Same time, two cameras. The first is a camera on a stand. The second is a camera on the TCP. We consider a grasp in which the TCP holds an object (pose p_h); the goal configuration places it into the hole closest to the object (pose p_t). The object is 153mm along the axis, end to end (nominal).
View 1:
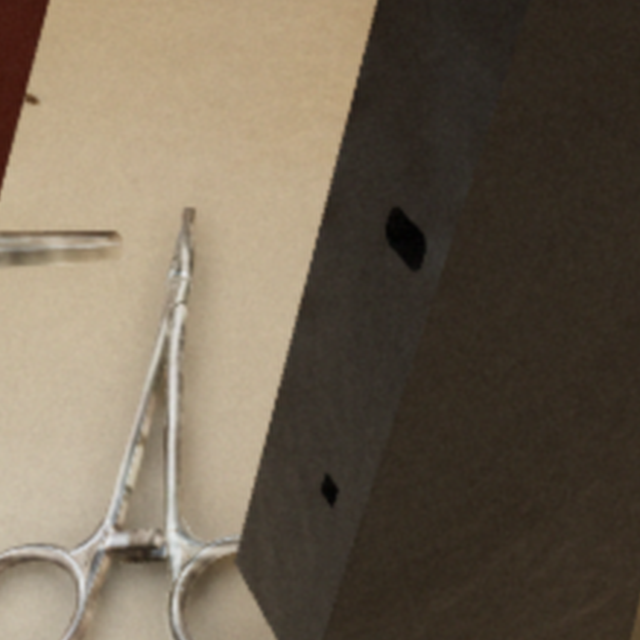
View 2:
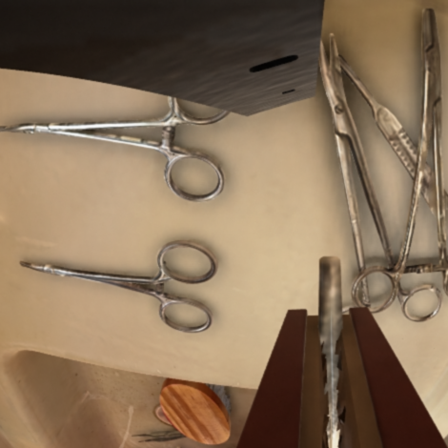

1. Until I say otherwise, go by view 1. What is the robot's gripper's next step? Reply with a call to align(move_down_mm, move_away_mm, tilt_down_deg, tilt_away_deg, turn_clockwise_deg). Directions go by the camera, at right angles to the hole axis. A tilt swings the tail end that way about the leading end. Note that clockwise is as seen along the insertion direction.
align(1.7, 1.4, 3, -15, 0)
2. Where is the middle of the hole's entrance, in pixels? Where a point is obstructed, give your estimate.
(405, 239)
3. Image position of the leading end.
(122, 245)
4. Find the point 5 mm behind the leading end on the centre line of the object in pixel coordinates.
(59, 248)
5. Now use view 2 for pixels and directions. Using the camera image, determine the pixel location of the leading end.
(329, 257)
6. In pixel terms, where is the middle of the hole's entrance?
(273, 63)
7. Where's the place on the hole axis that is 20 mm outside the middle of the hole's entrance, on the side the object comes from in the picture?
(312, 196)
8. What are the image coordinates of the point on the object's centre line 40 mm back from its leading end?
(331, 433)
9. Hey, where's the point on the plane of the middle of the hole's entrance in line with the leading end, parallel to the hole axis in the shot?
(272, 60)
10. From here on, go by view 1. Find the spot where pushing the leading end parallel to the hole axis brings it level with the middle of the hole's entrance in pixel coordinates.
(411, 220)
